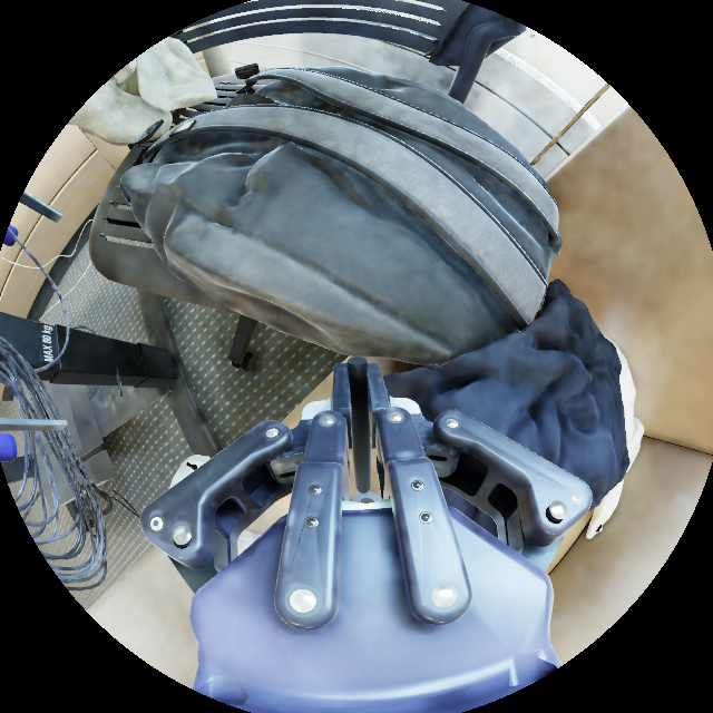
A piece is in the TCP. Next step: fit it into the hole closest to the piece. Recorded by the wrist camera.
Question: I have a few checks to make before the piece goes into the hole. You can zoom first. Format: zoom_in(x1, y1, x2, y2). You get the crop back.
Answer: zoom_in(310, 430, 430, 550)
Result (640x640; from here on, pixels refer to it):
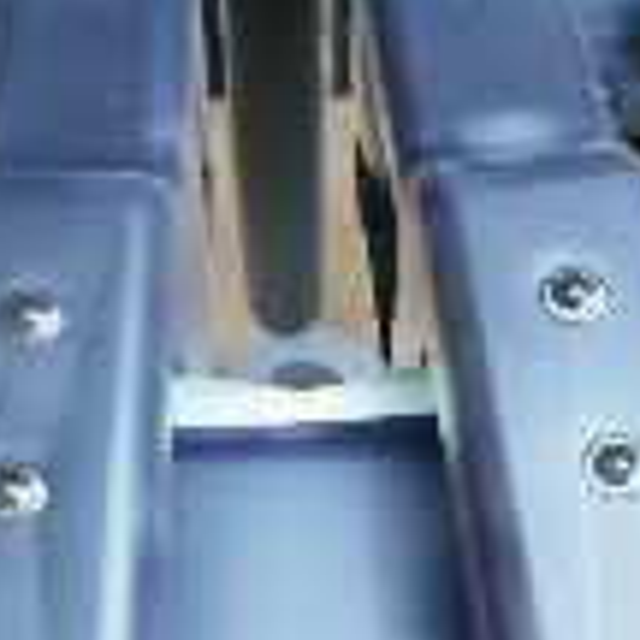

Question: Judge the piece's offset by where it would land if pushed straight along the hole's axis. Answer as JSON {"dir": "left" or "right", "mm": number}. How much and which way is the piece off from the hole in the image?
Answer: {"dir": "left", "mm": 4.8}

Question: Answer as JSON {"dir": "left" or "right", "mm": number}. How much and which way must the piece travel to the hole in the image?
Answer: {"dir": "right", "mm": 4.8}

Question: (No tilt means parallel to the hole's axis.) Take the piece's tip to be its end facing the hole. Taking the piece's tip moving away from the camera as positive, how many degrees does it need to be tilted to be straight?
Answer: -3°

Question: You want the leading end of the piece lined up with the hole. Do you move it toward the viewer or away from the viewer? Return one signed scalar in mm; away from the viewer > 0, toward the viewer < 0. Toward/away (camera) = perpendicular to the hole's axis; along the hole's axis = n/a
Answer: +1.0

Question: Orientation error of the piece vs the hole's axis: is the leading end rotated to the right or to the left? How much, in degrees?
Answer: right, 8°

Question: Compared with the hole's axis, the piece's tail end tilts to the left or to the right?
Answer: left
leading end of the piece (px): (286, 312)
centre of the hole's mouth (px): (307, 394)
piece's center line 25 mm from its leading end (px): (280, 183)
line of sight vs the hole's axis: 36°
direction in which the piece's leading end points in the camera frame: [0.05, 0.92, 0.39]
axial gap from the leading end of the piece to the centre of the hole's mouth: 18.3 mm
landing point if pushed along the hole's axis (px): (271, 393)
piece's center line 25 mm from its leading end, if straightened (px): (310, 179)
